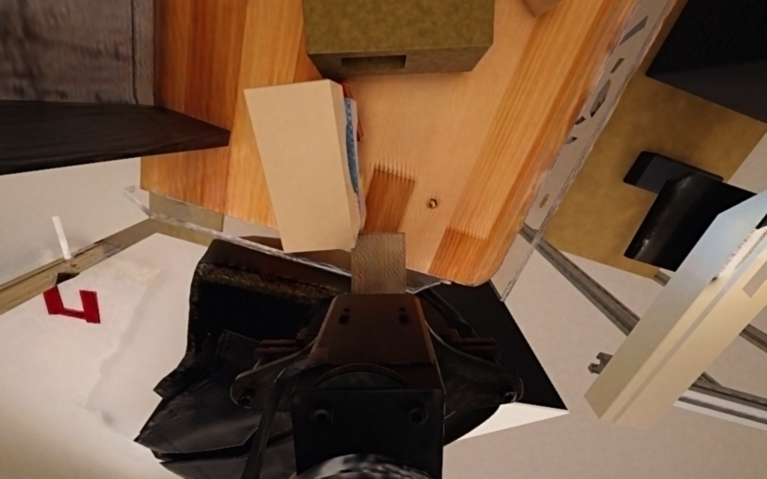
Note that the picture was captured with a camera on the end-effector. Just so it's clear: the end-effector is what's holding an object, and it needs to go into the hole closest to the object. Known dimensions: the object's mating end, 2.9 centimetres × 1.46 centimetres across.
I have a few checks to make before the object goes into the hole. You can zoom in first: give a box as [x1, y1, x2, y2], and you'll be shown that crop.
[220, 30, 550, 360]
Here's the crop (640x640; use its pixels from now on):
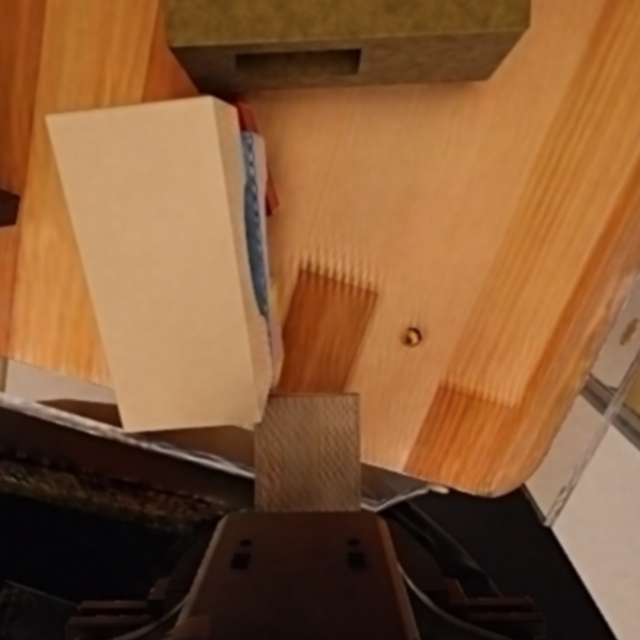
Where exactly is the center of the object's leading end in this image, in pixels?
[307, 393]
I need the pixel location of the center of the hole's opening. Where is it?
[295, 65]
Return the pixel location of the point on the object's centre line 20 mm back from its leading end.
[308, 463]
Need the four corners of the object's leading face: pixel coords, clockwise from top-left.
[253, 395], [258, 394], [356, 392], [359, 393]
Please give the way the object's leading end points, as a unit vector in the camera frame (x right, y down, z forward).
[-0.02, -1.00, -0.04]
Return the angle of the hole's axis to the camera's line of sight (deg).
71
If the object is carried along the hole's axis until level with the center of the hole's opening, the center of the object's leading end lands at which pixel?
[295, 74]
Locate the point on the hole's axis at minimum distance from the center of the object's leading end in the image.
[307, 398]
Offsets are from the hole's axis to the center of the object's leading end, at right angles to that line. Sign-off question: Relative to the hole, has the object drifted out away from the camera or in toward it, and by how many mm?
Out away from the camera, 6.6 mm
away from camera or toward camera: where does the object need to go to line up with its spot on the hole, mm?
toward camera, 6.6 mm
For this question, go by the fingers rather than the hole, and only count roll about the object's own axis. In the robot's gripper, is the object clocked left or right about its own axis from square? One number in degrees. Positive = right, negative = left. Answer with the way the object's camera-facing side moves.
0
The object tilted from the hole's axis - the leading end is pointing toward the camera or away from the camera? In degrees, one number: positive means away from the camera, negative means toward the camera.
9
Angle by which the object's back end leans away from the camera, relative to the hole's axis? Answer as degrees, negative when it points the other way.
-9
